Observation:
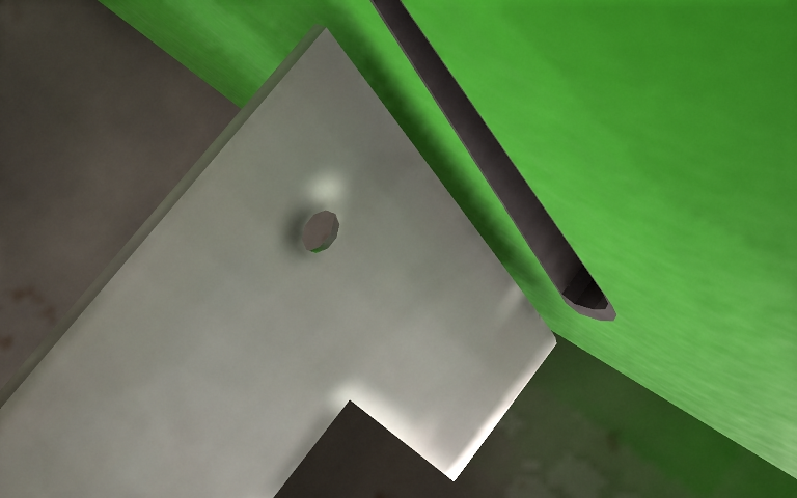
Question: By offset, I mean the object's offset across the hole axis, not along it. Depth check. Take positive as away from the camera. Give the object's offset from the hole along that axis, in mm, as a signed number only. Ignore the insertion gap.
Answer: +11.6
